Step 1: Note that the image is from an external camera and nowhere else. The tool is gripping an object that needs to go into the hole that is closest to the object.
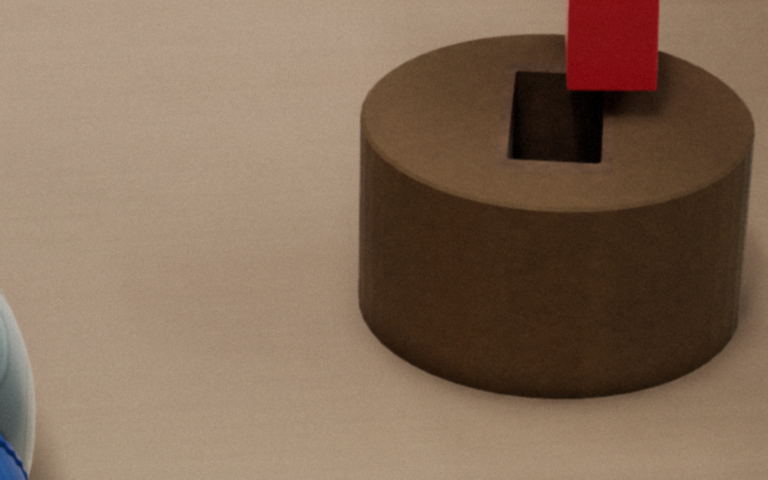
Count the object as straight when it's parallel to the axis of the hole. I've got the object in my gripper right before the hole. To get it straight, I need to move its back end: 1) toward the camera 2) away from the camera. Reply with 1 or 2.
1

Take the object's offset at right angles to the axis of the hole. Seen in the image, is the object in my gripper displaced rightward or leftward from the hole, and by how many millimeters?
Rightward, 10 mm

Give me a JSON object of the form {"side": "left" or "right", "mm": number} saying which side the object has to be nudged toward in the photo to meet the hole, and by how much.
{"side": "left", "mm": 10}

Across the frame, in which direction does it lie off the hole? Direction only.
right

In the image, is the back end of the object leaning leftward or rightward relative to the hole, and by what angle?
Leftward, 2°

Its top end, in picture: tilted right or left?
left

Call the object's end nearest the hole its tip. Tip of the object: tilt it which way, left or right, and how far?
2° to the left

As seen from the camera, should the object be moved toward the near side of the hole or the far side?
near

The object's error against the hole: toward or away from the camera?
Away

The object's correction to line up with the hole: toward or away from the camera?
Toward
